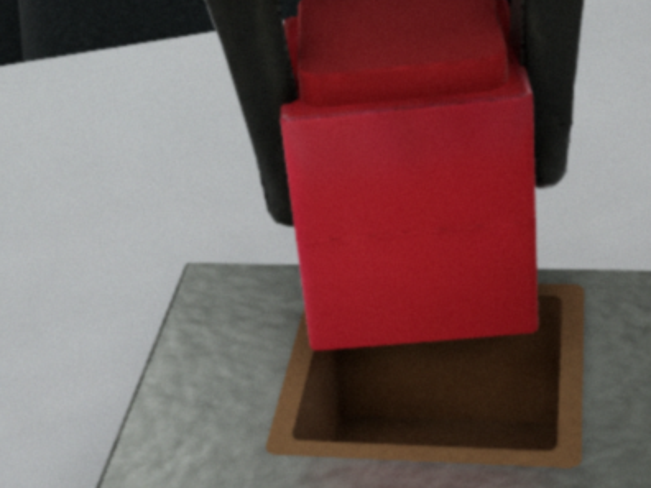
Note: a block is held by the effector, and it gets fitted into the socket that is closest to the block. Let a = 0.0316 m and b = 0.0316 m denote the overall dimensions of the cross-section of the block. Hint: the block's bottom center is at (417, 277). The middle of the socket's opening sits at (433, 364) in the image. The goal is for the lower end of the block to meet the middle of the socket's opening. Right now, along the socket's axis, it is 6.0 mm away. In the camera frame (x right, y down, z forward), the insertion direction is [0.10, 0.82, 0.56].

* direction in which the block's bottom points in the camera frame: [0.12, 0.82, 0.56]
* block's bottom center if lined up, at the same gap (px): (431, 330)
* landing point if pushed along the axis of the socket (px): (418, 311)
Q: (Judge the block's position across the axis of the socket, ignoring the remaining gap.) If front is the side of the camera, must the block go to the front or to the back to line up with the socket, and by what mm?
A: To the front, 13.1 mm.
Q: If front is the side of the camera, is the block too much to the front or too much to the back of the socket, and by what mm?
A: Too much to the back, 13.1 mm.
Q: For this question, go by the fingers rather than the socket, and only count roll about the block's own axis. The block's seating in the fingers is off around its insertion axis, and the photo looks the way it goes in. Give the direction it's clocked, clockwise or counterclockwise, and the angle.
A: clockwise, 6.2°
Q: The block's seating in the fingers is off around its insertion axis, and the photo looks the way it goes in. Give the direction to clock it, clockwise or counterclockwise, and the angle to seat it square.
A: counterclockwise, 6.2°
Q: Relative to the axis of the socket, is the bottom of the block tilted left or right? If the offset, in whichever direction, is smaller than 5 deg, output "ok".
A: ok
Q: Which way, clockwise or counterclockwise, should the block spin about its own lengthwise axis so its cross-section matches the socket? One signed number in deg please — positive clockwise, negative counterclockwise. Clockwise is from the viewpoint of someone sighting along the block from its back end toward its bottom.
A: 9.0
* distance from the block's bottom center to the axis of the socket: 13.2 mm
